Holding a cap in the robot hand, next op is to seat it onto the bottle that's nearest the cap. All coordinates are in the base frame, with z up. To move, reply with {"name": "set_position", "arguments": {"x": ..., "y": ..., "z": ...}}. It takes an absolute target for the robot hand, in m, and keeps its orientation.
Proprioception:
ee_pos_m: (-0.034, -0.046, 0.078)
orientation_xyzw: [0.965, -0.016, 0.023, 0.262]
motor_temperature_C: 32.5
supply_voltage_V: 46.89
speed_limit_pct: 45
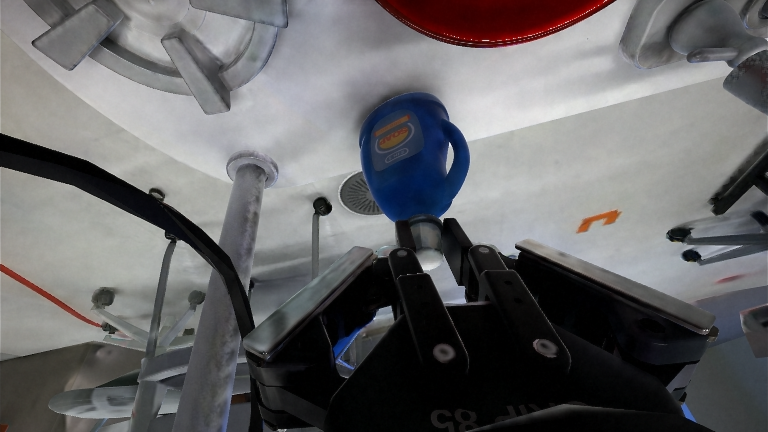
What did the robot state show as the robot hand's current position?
(-0.034, -0.046, 0.078)
